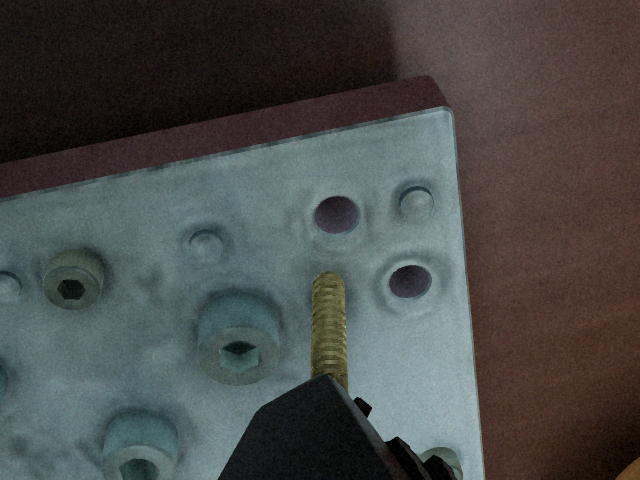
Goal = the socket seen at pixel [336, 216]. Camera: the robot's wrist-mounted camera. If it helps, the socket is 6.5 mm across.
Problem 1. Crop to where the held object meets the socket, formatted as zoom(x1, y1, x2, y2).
zoom(220, 140, 480, 400)
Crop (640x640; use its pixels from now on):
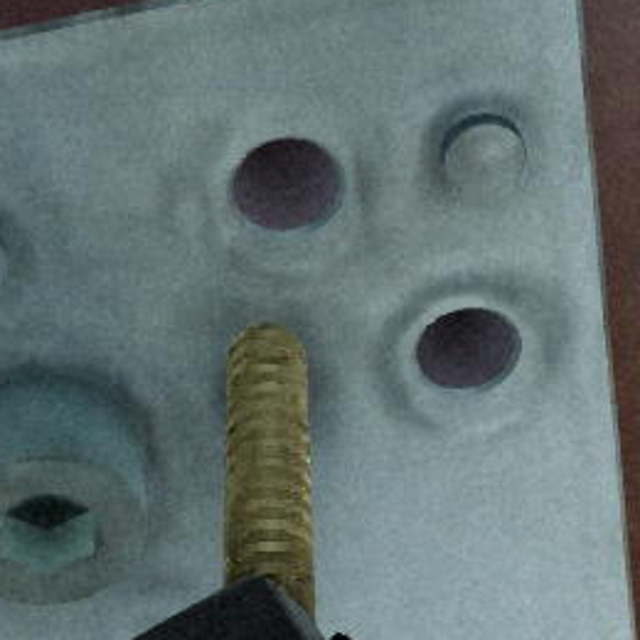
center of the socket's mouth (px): (286, 188)
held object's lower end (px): (267, 344)
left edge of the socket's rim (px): (233, 199)
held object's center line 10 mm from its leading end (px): (268, 455)
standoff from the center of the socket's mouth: 3.6 mm
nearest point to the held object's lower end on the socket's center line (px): (294, 220)
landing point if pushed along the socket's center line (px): (260, 310)
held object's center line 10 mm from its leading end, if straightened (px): (286, 449)
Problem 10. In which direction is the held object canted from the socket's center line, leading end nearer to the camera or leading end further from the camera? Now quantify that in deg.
nearer, 1°
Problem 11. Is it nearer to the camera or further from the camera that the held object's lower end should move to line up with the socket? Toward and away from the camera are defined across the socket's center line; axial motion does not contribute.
nearer
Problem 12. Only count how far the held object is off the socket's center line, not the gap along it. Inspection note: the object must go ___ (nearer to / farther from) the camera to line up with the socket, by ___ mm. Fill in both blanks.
Nearer to, 8.5 mm
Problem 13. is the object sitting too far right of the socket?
no
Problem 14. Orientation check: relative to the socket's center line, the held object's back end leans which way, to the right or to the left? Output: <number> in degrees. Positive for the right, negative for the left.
-6
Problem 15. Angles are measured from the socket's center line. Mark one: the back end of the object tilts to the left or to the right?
left
